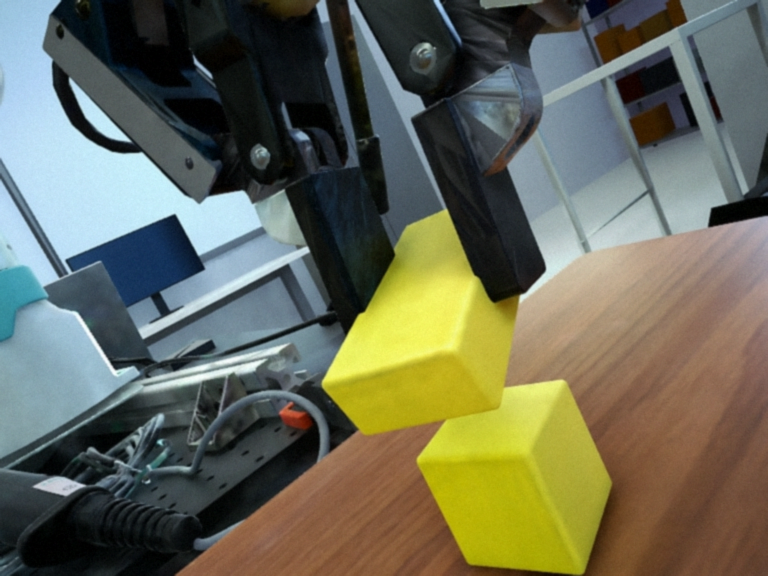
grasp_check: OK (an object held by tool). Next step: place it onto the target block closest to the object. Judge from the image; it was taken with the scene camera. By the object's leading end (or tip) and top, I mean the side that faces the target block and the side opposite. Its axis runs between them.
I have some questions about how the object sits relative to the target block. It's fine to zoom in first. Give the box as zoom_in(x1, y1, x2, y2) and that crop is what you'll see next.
zoom_in(230, 80, 670, 520)
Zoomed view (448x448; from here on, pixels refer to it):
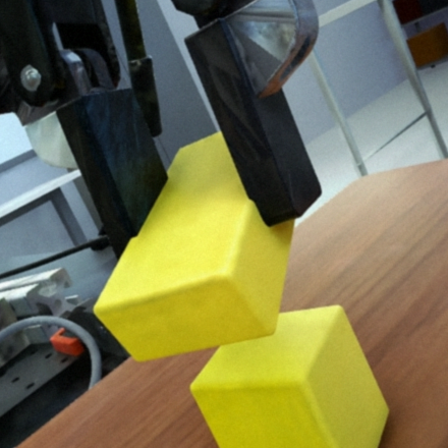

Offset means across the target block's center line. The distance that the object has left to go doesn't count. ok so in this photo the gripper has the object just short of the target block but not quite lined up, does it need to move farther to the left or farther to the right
farther to the left

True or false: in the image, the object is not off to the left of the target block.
True

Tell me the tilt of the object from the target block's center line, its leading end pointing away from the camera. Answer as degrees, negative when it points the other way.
13

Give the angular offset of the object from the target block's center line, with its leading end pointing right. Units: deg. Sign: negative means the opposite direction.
6

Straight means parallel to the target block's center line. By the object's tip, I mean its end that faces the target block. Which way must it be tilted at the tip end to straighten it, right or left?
left

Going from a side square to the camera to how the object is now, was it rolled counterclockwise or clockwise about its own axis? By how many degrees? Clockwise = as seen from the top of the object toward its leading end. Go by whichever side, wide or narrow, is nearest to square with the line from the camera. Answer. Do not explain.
29° clockwise

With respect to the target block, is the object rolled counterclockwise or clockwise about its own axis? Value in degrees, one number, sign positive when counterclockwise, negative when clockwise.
9

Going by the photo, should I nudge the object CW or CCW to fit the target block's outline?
Nudge it 9° CW.
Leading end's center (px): (233, 245)
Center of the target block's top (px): (265, 343)
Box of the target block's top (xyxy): [183, 300, 344, 387]
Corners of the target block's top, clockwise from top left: (240, 316), (344, 300), (300, 381), (183, 387)
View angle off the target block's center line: 64°
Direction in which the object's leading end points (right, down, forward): [0.52, 0.77, 0.37]
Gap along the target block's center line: 24.0 mm
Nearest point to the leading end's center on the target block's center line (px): (220, 249)
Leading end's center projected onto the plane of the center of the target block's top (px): (278, 341)
